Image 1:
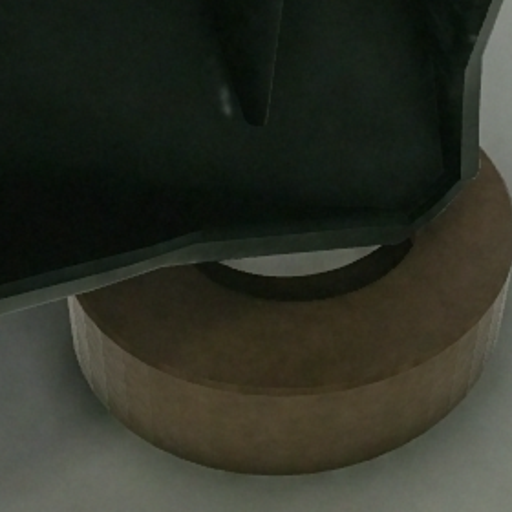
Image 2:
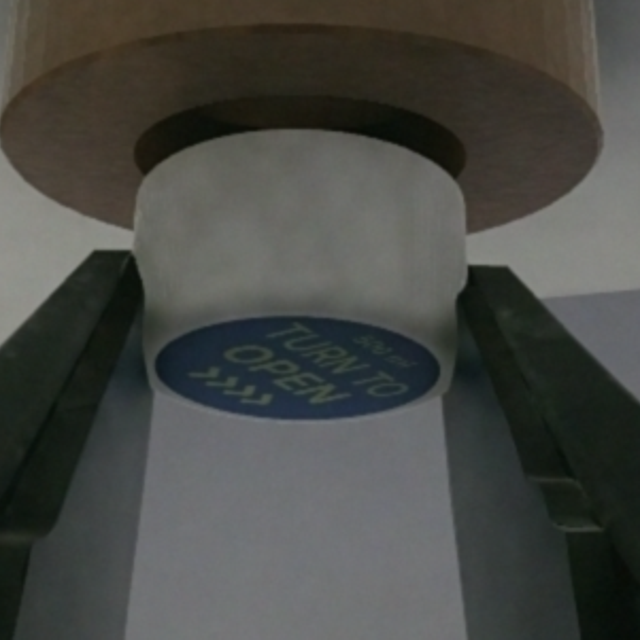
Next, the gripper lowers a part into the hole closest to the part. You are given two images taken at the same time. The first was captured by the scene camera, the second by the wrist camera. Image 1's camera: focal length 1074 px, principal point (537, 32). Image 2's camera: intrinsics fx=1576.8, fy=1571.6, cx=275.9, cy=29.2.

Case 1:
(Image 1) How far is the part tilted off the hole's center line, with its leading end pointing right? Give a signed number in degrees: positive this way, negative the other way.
+5.5
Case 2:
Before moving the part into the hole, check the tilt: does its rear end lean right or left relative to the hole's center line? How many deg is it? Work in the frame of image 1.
left, 5.5°
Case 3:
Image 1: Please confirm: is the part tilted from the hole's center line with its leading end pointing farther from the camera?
yes
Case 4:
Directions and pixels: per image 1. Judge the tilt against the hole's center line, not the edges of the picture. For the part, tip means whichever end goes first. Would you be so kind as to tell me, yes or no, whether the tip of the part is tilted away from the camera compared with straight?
Yes
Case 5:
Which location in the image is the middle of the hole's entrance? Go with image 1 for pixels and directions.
(299, 207)
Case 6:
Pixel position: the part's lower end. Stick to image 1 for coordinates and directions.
(299, 179)
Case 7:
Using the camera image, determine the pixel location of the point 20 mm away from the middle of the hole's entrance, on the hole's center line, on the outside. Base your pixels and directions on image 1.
(305, 83)
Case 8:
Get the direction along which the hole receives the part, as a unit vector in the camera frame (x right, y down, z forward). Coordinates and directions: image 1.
[-0.15, 0.82, 0.56]
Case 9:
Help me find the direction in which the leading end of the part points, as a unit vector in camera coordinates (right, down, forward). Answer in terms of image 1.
[-0.07, 0.77, 0.63]
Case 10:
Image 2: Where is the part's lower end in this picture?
(300, 208)
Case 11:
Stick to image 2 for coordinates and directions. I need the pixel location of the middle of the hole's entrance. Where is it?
(299, 161)
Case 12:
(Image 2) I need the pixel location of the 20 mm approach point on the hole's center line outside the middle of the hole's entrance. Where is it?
(297, 372)
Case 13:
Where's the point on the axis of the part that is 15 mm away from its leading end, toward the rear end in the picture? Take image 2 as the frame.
(297, 362)
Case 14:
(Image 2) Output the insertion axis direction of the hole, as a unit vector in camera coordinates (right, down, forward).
[0.02, -0.90, 0.44]
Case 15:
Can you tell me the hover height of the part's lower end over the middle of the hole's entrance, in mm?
4.7 mm
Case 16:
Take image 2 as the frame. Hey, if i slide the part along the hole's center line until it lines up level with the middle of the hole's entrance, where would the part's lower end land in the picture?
(300, 160)
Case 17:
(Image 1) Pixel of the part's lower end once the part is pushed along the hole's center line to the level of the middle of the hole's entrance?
(298, 207)
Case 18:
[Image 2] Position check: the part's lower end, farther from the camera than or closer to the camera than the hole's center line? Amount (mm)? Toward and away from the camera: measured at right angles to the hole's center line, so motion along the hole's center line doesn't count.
closer, 0.2 mm
